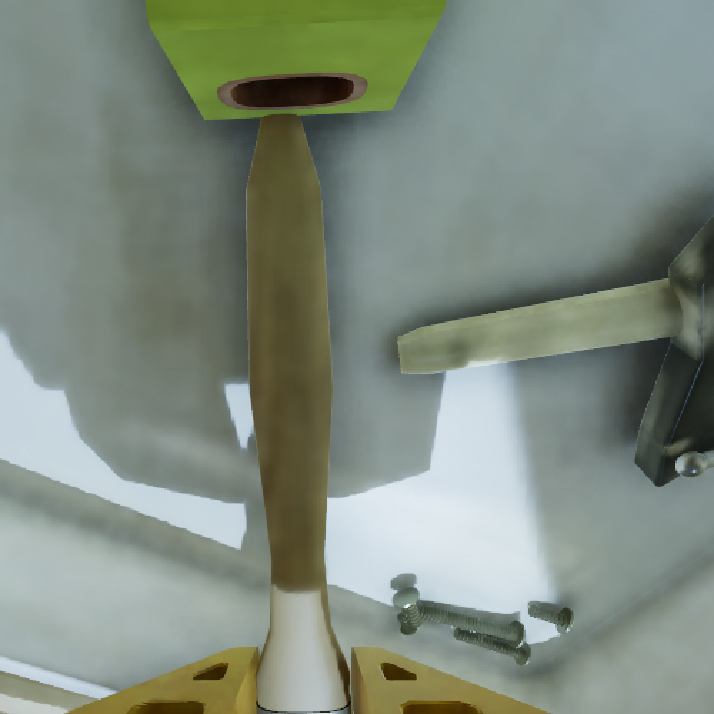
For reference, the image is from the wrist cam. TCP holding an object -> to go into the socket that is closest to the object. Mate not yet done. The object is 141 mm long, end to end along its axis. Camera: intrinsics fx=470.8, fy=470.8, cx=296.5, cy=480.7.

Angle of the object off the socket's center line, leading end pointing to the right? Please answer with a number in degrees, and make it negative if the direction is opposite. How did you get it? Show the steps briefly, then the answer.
Leading end at (280, 120)
50 mm back along its center line: (295, 489)
If it were straight, that would be at (296, 481)
The difference has a component of 1.6 px to the left
At about 6.06 px/mm, that's 1.6 / 6.06 = 0.3 mm
Its rear end leans asin(0.3 / 50) = 0° that way
Answer: 0
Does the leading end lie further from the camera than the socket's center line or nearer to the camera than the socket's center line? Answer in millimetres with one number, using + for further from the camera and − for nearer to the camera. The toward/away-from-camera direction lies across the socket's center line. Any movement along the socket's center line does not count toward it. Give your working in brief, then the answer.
Leading end at (280, 120), socket at (292, 93)
Gap along the axis ≈ 2.0 mm
Pushed straight in, it lands at (280, 101)
Its miss has a component of 7.4 px further from the camera
Scale that way ≈ 2.94 px/mm
Offset = 7.4 / 2.94 = 2.5 mm
Answer: +2.5
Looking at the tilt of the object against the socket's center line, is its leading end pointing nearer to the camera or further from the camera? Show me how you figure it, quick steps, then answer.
If it were straight, the object would be seen about 75° from end-on
It's seen about 71° from end-on
Its rear end leans 75 - 71 = 4° nearer to the camera, so its leading end points further from the camera
Answer: Further
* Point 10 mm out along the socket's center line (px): (295, 189)
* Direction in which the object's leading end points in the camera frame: [-0.04, -0.95, -0.32]
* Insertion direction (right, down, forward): [-0.04, -0.92, -0.39]
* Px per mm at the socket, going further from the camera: 3.1
